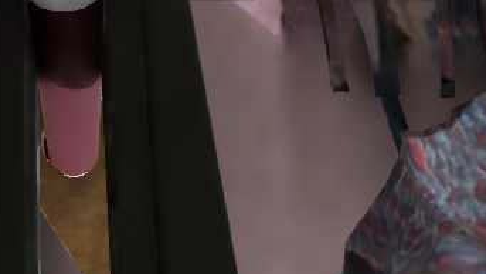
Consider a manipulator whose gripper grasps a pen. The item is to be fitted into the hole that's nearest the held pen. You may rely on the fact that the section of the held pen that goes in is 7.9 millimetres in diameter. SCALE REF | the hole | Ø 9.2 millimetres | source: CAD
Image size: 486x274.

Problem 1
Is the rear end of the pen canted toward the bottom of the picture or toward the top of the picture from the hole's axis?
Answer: Up
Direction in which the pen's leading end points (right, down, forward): [0.05, 0.35, 0.94]
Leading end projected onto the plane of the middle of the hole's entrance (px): (74,161)
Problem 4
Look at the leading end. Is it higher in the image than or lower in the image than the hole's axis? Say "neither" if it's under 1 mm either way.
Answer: Lower
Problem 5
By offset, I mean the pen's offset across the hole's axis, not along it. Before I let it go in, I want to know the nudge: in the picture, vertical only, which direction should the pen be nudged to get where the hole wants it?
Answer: Up
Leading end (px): (74,160)
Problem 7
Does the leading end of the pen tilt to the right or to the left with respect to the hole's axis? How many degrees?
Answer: 1° right
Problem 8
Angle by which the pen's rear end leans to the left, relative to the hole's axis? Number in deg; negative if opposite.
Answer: 1
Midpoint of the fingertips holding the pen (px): (66,8)
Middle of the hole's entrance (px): (67,141)
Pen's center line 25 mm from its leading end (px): (71,108)
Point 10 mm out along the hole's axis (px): (67,137)
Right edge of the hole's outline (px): (95,141)
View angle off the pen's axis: 17°
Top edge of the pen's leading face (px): (74,142)
